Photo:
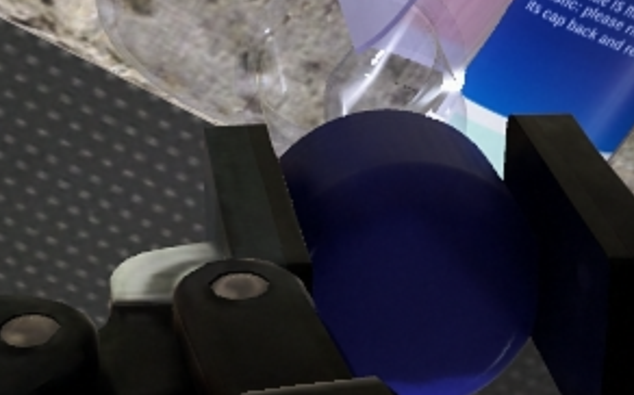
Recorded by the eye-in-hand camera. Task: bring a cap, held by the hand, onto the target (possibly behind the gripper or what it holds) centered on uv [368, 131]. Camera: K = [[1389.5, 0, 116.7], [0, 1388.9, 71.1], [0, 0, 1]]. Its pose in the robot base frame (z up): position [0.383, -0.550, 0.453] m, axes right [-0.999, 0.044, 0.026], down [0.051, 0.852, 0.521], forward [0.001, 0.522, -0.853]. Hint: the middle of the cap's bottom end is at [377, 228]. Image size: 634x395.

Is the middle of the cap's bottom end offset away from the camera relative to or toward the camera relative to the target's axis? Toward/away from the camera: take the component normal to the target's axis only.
Away
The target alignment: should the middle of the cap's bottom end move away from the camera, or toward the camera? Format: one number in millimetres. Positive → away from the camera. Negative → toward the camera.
-4.7
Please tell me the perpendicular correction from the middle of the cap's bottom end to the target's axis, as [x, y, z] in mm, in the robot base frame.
[-1.0, -5.2, 0.0]
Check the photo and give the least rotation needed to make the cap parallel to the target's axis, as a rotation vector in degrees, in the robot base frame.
[-13, 0, 0]
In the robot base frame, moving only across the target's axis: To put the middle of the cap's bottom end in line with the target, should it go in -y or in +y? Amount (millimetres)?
-y, 5.2 mm
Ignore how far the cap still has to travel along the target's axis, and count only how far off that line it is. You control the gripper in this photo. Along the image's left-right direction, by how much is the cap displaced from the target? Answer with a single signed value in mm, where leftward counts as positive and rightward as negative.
+2.5 mm
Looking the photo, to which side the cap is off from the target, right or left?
Left
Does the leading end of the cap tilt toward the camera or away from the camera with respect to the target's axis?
Away
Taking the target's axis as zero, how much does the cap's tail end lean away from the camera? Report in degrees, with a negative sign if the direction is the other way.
-12
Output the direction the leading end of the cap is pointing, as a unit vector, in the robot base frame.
[0.00, 0.22, -0.98]
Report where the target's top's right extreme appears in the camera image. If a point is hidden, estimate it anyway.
[466, 102]
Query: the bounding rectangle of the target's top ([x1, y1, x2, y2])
[269, 46, 467, 210]
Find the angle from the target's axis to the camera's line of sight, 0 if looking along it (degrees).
36 deg
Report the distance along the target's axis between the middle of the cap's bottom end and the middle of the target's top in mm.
13.4 mm
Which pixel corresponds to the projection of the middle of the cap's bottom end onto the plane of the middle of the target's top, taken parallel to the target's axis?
[358, 164]
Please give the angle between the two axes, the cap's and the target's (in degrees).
13 deg
